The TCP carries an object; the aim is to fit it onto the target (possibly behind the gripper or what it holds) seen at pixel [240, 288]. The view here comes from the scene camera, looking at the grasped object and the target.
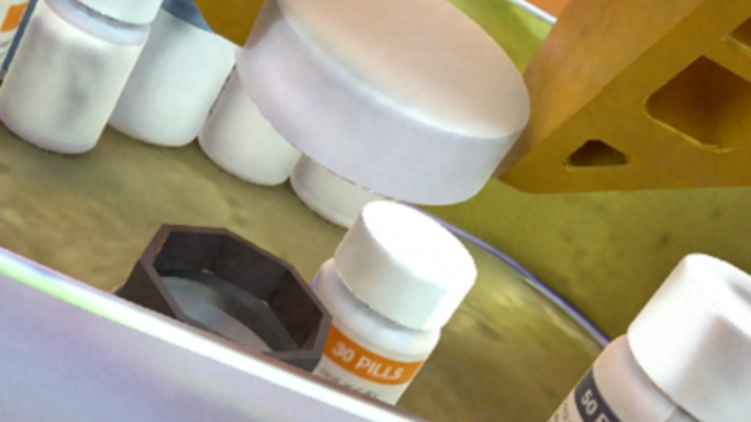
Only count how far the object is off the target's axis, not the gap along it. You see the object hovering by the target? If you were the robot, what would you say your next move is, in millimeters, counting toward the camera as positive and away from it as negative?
-1 mm
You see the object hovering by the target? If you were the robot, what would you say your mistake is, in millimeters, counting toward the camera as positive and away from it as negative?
+1 mm
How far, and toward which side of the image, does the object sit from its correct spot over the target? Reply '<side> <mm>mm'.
right 2mm
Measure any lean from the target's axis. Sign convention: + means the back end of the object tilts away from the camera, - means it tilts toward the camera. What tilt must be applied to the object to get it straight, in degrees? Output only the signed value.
+9
